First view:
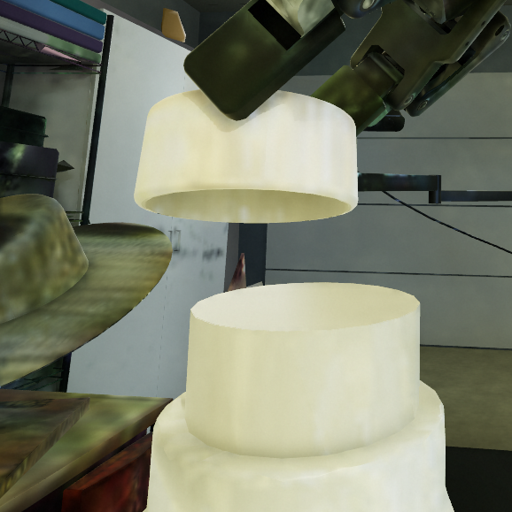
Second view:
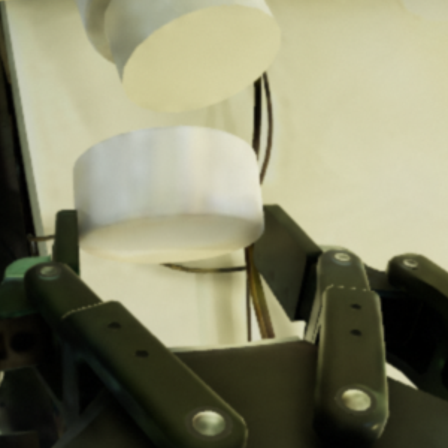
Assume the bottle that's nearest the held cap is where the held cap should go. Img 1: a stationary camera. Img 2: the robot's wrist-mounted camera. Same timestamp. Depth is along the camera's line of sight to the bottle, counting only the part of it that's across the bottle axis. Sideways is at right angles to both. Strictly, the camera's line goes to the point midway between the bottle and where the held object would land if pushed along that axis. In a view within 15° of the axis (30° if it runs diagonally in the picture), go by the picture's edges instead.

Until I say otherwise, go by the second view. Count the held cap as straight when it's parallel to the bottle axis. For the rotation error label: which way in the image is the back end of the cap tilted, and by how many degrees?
Left, 12.1°
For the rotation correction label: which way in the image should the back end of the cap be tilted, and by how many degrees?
Right, 12.1°
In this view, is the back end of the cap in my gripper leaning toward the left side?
Yes
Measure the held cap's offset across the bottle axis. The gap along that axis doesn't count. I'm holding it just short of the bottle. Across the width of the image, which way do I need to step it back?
To the right.
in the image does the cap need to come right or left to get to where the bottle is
right
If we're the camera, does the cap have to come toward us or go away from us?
toward us
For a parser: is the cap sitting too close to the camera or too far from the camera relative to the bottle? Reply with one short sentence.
It is too far from the camera.
